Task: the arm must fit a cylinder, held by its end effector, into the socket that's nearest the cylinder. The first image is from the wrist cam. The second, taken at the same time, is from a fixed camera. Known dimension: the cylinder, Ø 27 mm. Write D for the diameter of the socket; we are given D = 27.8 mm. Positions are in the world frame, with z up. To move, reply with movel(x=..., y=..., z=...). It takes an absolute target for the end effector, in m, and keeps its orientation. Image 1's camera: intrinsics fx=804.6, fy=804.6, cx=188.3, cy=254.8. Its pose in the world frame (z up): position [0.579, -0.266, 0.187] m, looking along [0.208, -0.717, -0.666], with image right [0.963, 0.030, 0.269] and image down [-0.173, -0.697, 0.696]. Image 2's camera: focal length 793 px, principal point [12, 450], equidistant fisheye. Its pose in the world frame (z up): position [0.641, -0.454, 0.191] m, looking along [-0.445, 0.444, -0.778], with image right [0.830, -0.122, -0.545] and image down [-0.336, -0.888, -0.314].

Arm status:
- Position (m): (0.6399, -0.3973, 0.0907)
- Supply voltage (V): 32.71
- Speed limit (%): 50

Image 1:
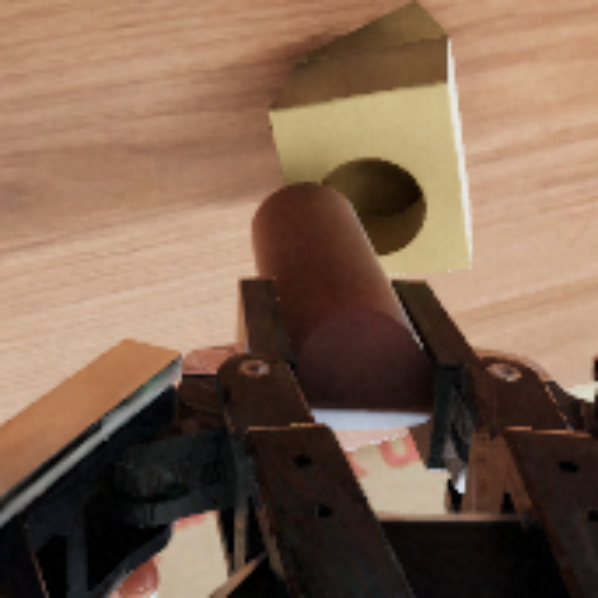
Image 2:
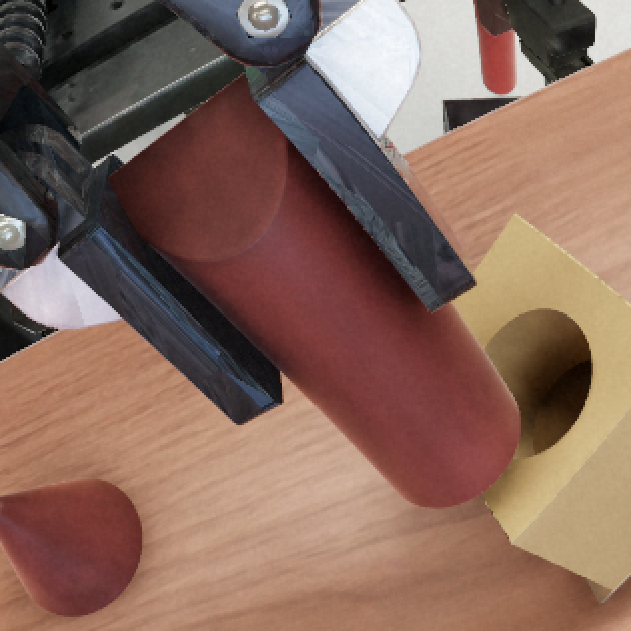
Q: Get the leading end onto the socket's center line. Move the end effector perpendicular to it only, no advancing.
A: movel(x=0.6531, y=-0.3909, z=0.0971)
